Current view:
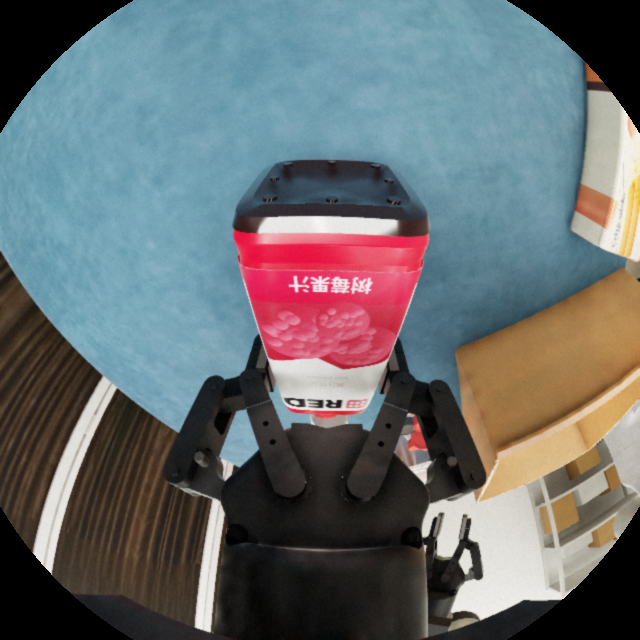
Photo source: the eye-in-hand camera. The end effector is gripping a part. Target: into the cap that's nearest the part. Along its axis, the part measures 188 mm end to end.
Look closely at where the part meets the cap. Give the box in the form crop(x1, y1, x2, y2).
crop(210, 260, 430, 480)
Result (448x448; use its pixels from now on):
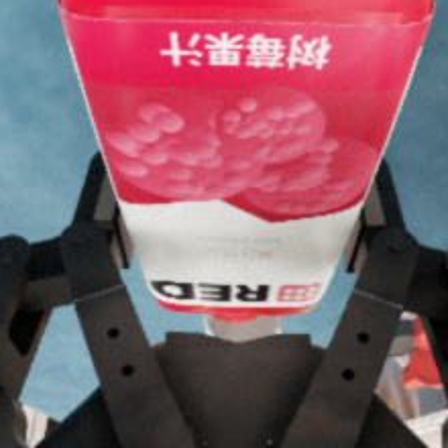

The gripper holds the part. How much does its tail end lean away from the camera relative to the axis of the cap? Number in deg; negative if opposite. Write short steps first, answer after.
If it were straight, the part would be seen about 32° from end-on
It's seen about 21° from end-on
Its tail end leans 32 - 21 = 11° towards the camera, so its leading end points away from the camera
So: -11

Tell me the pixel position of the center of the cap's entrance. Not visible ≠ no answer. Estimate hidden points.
[243, 310]

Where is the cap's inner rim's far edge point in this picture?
[245, 280]

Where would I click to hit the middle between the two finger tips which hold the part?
[239, 158]

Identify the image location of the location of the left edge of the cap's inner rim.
[206, 309]

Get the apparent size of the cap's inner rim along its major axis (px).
74 px

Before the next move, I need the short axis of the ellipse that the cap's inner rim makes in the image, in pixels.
62 px

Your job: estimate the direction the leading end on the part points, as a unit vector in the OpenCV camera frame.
[0.01, 0.64, 0.77]

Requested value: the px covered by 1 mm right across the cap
2.1

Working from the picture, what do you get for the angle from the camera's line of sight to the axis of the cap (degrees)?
30 deg

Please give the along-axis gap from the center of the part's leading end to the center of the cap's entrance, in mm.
20.0 mm

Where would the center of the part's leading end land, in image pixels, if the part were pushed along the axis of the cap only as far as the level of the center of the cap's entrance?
[235, 310]
